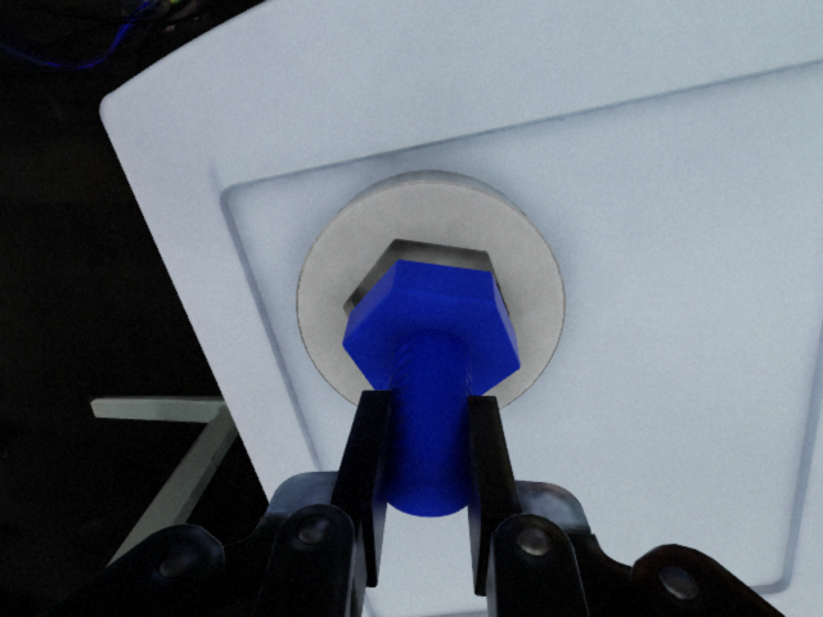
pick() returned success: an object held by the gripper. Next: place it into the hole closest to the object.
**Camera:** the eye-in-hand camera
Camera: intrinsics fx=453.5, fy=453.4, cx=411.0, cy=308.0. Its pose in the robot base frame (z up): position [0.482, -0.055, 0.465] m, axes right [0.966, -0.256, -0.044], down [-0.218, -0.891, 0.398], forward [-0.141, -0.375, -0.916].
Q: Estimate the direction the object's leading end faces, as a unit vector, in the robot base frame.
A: [0.10, 0.28, -0.96]
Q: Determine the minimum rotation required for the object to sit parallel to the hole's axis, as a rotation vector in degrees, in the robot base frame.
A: [-16, 6, 0]
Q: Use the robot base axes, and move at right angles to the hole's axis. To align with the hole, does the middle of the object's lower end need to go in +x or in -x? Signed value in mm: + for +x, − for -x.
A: -1.9
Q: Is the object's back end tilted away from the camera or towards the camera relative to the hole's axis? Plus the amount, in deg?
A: Away, 17 degrees
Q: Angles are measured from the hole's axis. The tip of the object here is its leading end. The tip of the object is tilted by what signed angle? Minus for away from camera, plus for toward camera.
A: +17°
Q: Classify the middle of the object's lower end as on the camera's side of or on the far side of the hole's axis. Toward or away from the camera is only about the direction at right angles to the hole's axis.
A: Camera's side
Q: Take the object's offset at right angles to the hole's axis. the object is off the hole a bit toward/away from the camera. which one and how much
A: toward, 2.7 mm
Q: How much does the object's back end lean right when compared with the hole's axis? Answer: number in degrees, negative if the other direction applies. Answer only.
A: -1
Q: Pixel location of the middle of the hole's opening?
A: (428, 318)
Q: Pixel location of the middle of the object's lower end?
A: (432, 323)
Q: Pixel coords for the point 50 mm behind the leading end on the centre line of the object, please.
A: (426, 472)
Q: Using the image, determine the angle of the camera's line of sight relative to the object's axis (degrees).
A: 43 degrees
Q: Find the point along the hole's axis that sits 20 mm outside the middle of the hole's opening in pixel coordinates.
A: (428, 347)
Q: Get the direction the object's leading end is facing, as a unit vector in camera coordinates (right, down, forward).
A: [0.07, -0.65, 0.76]
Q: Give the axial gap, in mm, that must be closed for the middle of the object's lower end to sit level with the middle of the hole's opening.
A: 9.5 mm
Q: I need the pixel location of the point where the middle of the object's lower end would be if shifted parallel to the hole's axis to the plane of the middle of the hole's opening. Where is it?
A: (432, 311)
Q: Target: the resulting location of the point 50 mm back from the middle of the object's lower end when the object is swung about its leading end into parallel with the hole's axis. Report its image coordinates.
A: (432, 426)
